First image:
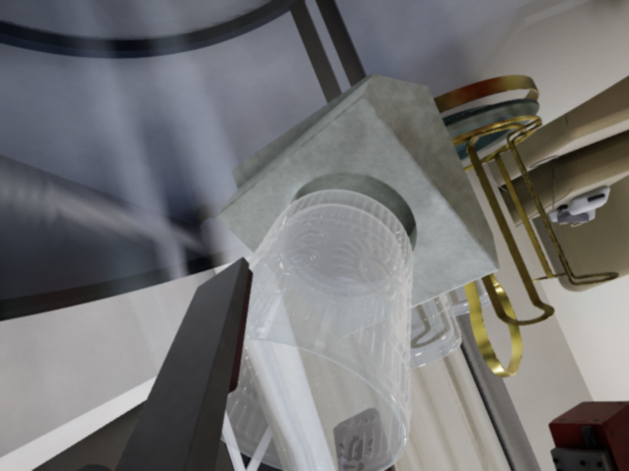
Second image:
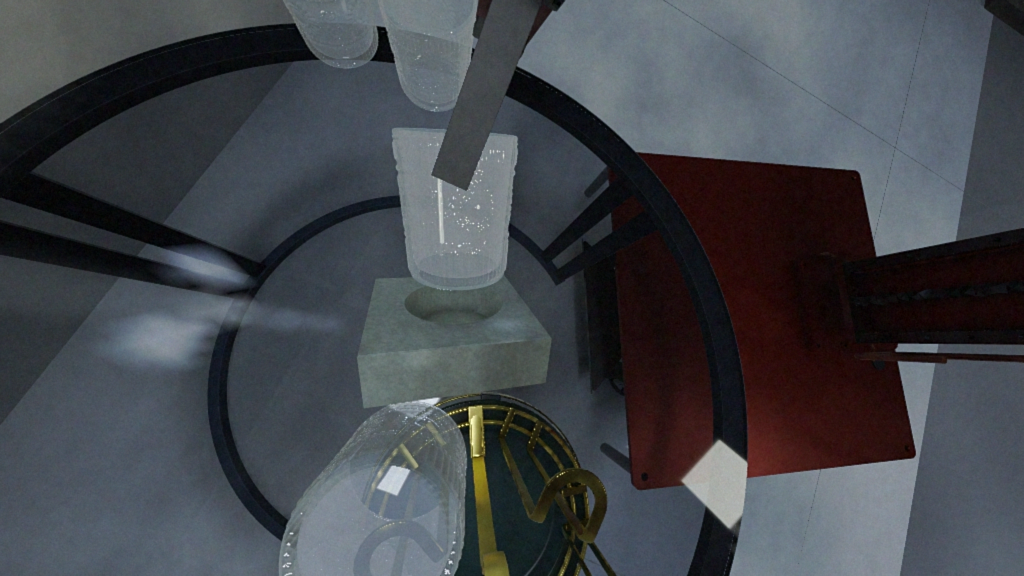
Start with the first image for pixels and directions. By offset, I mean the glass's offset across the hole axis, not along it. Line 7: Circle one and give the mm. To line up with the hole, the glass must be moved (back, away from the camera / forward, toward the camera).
Back, away from the camera, 4.6 mm

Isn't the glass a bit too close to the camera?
Yes

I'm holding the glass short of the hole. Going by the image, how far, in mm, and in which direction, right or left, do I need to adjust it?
1.3 mm, right

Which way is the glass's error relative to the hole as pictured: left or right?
Left
